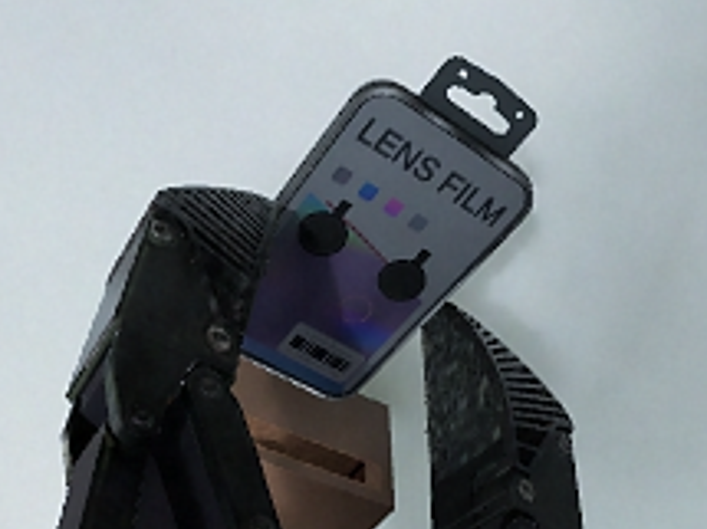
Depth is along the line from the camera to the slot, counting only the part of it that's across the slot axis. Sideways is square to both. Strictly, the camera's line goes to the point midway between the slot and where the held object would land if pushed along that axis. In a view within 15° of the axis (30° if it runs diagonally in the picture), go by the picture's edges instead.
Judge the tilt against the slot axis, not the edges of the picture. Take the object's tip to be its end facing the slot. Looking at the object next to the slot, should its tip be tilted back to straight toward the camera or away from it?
Its tip should be tilted back away from the camera.

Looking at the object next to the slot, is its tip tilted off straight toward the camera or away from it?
Its tip is tilted off toward the camera.

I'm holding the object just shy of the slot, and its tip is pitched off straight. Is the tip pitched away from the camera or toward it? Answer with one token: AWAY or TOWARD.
TOWARD

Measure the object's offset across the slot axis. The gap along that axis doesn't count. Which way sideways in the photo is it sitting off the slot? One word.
left

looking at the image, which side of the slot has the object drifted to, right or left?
left

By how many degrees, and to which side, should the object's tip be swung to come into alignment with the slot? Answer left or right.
5 degrees, right

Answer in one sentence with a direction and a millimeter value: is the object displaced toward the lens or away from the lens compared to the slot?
It is displaced 6.4 mm away from the lens.

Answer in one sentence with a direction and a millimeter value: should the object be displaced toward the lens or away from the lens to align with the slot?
It should be displaced 6.4 mm toward the lens.

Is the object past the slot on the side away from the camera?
Yes
